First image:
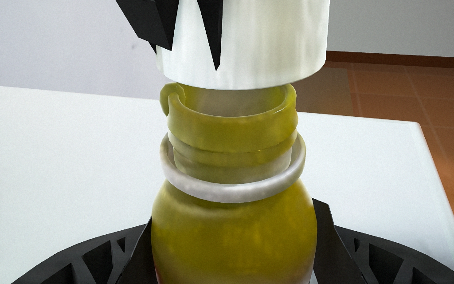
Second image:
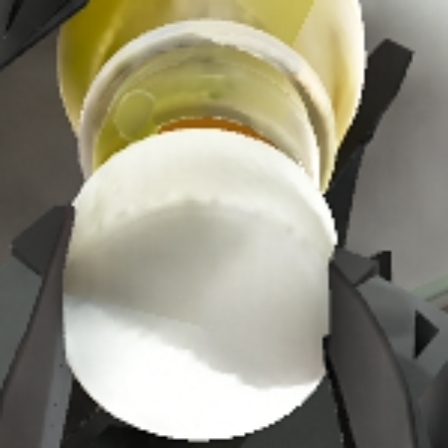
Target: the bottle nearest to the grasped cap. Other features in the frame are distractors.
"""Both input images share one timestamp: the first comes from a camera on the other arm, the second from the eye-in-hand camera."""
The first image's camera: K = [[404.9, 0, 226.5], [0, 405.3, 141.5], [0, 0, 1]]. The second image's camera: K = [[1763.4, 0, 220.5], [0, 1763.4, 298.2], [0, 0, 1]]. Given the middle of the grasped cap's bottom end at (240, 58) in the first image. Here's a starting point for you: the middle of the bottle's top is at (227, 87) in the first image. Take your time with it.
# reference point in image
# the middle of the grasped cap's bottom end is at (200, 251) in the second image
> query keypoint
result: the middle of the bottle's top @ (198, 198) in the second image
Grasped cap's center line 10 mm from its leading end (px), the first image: (239, 3)
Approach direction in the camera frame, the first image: [0.01, 0.84, 0.54]
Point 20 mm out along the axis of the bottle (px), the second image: (194, 291)
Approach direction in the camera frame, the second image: [0.02, -0.55, 0.84]
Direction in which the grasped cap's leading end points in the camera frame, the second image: [0.00, -0.50, 0.86]
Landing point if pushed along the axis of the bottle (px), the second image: (201, 221)
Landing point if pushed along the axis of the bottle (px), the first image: (240, 91)

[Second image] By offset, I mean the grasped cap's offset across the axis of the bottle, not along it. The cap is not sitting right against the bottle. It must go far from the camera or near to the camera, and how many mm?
Near to the camera, by 3.0 mm.

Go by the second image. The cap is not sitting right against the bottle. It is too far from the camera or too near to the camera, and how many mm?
Too far from the camera, by 3.0 mm.

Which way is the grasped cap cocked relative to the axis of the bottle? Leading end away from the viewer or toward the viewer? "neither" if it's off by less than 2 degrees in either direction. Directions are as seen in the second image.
Away

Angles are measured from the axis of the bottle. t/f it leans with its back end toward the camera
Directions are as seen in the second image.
true
